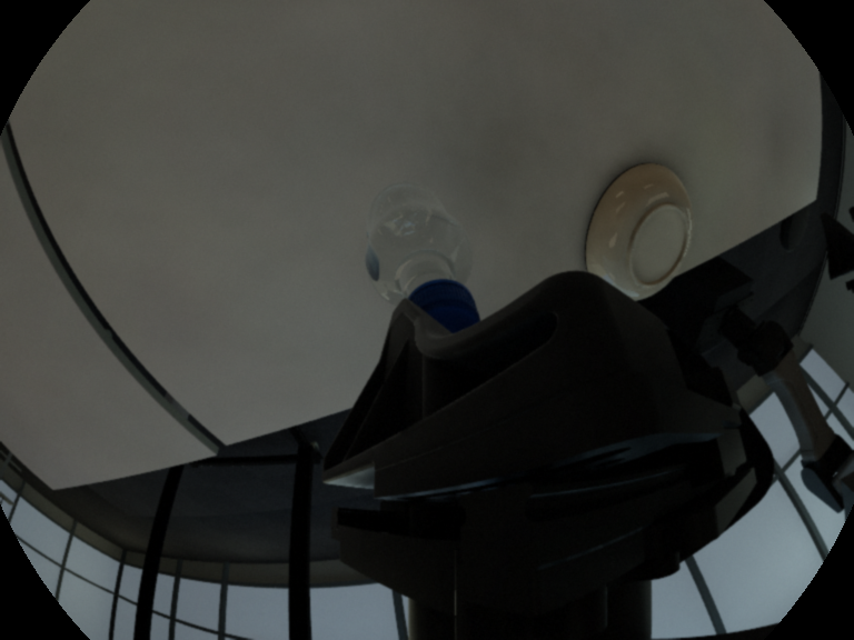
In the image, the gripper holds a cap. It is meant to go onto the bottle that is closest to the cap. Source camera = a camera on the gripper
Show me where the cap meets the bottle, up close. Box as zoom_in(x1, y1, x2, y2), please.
zoom_in(380, 240, 500, 360)
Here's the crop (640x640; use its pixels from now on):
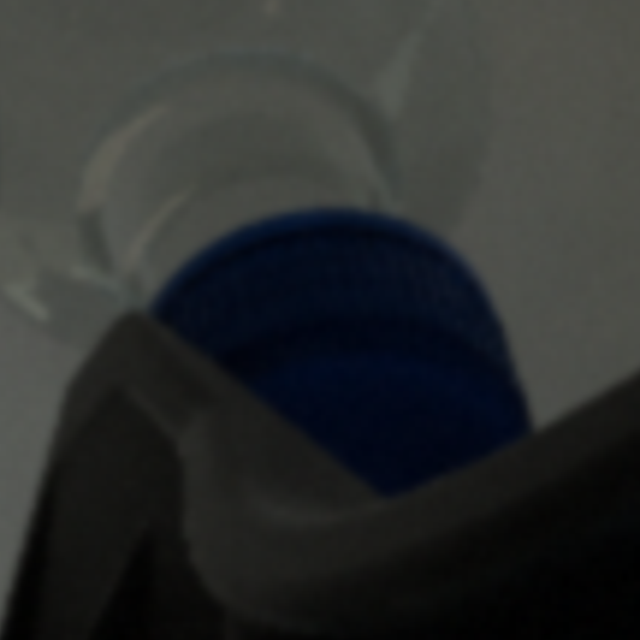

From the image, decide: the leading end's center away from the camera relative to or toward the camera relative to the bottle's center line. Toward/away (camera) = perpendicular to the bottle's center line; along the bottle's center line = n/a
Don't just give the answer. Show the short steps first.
Leading end at (316, 364), bottle at (269, 289)
Gap along the axis ≈ 9.2 mm
Pushed straight on, it lands at (297, 310)
Its miss has a component of 29.0 px away from the camera
Scale that way ≈ 9.49 px/mm
Offset = 29.0 / 9.49 = 3.1 mm
Answer: away

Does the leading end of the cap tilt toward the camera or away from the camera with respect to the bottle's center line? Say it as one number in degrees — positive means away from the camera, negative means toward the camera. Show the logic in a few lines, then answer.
Leading end at (316, 364)
10 mm back along its center line: (333, 439)
If it were straight, that would be at (339, 429)
The difference has a component of 7.5 px away from the camera
At about 9.93 px/mm, that's 7.5 / 9.93 = 0.8 mm
Its back end leans asin(0.8 / 10) = 5° that way, so its leading end points toward the camera
Answer: -5

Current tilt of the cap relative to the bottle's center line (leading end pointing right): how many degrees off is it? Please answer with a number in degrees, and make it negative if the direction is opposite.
4
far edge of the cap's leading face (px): (361, 493)
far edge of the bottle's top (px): (310, 405)
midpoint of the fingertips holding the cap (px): (277, 398)
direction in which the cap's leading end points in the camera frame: [-0.11, -0.64, 0.76]
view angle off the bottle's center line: 31 degrees
